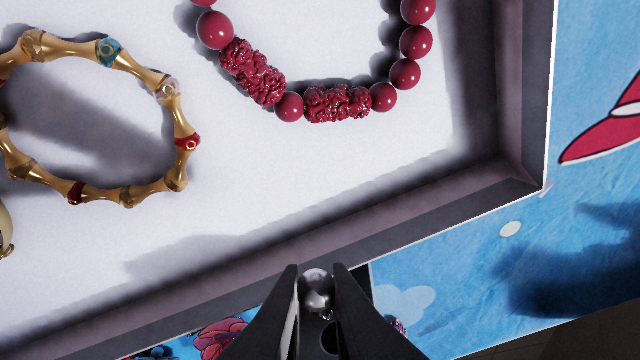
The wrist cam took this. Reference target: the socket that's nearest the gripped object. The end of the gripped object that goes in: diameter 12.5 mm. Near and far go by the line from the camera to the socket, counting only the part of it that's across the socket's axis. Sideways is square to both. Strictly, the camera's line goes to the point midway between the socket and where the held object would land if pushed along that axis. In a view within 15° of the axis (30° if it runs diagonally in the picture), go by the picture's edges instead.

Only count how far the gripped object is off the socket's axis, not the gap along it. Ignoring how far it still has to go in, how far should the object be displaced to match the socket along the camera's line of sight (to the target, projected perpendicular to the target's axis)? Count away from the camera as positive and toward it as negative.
+9.7 mm
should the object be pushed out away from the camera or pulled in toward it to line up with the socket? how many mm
pushed out away from the camera, 9.7 mm
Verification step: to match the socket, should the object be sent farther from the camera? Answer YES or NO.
YES
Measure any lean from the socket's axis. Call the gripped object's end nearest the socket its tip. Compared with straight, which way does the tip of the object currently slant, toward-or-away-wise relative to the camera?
Toward the camera
